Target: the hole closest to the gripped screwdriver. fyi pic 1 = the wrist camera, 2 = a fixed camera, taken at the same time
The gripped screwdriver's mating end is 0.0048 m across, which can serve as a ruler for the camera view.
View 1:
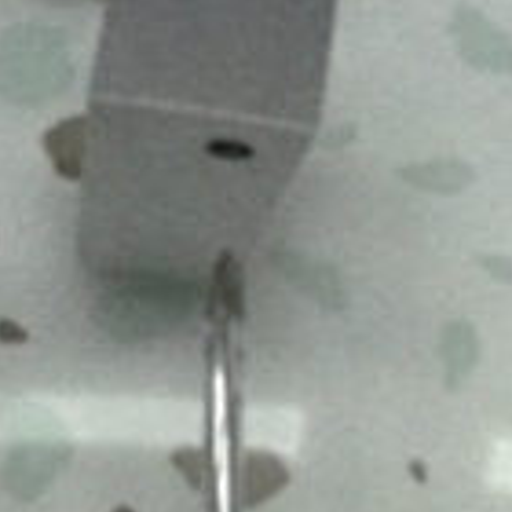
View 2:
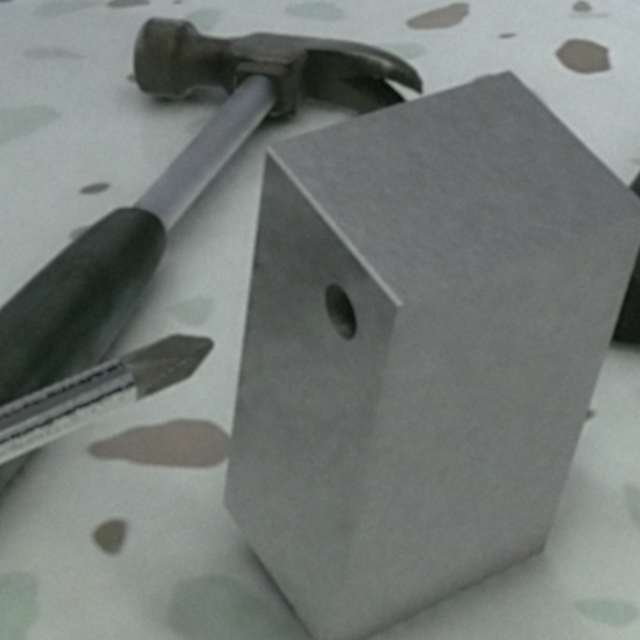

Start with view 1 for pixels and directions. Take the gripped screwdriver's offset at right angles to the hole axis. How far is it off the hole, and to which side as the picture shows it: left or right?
1.4 mm to the right
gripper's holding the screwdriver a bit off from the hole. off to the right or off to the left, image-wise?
to the right
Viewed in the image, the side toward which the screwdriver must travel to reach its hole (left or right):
Left
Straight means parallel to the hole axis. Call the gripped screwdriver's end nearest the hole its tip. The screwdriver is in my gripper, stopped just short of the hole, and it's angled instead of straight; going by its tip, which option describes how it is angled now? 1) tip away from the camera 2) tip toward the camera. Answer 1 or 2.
1
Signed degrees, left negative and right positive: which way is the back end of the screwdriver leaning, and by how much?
+6°
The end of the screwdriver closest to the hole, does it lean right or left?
It leans left.
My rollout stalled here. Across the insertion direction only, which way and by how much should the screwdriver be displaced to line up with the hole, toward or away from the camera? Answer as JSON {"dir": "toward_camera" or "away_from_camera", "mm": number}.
{"dir": "away_from_camera", "mm": 4.0}
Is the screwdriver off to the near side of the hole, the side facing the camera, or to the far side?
near
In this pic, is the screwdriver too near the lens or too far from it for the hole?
Too near
